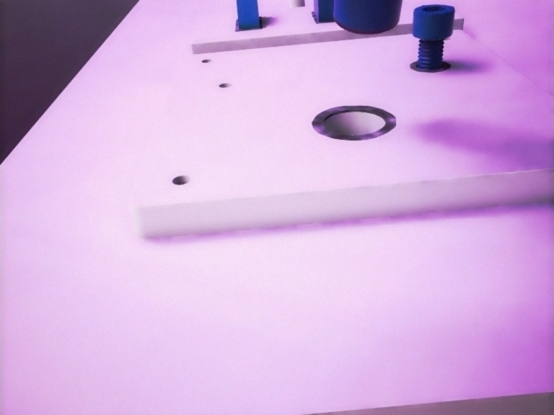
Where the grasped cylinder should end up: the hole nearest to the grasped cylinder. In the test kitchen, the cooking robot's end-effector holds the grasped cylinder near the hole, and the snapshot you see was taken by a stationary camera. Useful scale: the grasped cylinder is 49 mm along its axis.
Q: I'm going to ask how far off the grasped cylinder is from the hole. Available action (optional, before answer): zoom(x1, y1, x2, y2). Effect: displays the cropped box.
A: zoom(250, 0, 460, 210)
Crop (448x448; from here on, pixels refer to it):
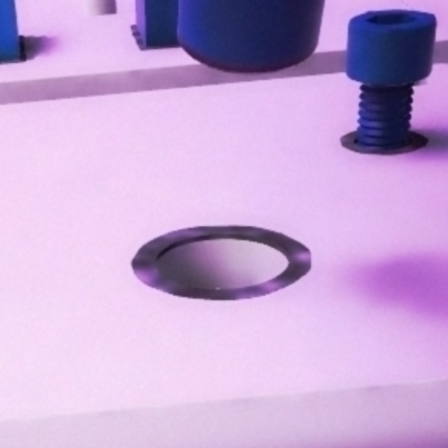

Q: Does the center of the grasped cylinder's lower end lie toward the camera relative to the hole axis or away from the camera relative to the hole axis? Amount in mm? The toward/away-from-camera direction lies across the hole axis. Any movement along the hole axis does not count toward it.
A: 0 mm

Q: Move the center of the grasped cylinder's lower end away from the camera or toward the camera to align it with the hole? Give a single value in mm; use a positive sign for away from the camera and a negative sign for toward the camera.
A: 0

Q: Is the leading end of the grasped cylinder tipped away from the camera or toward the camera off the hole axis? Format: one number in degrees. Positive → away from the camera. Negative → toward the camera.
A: 15

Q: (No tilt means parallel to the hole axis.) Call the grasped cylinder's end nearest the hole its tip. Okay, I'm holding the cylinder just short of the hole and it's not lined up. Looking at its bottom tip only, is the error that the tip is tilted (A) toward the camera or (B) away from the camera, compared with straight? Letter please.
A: B

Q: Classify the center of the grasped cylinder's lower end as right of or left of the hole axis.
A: right

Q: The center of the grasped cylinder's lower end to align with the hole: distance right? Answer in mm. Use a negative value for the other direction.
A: -3

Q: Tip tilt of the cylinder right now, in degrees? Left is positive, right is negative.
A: +5°

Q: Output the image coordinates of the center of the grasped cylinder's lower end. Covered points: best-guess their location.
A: (247, 39)

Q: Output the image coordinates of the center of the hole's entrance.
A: (221, 260)

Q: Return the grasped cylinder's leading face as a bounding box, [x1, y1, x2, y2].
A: [177, 5, 317, 76]

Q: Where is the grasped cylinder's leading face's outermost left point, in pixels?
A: (177, 37)

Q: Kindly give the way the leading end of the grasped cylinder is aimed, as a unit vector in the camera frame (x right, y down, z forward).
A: [0.03, 0.66, 0.75]

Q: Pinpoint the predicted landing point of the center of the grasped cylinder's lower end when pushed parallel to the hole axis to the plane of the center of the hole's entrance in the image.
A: (244, 260)
